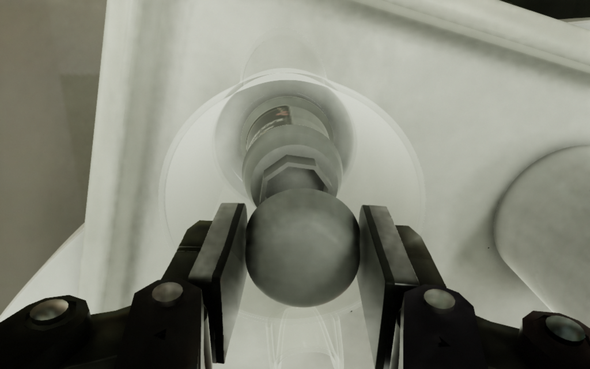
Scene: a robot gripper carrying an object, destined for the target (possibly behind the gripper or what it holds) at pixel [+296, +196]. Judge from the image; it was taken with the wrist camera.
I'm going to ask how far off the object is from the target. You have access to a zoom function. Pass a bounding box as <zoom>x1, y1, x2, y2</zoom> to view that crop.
<zoom>190, 90, 420, 320</zoom>
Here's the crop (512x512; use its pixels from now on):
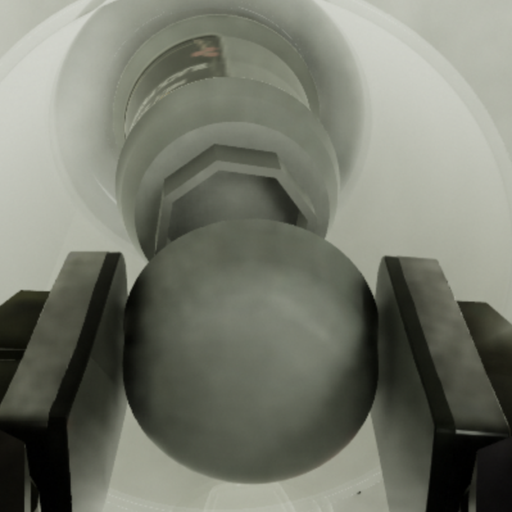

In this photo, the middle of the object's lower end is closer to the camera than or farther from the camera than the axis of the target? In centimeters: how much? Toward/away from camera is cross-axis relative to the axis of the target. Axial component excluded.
0.00 cm

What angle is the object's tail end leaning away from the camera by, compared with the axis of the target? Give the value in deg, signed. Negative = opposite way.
1.5

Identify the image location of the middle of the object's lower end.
x=250, y=336

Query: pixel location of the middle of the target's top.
x=235, y=238

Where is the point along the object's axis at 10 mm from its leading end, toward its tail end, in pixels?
x=249, y=382

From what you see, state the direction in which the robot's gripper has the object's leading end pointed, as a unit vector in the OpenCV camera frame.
[0.03, -0.40, 0.92]

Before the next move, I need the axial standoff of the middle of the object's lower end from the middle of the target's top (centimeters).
3.05

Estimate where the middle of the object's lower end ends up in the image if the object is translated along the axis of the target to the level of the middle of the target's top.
x=235, y=238

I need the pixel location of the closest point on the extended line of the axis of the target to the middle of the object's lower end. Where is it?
x=251, y=335

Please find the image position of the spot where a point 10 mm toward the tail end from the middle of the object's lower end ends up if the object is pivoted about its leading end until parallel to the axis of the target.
x=257, y=379
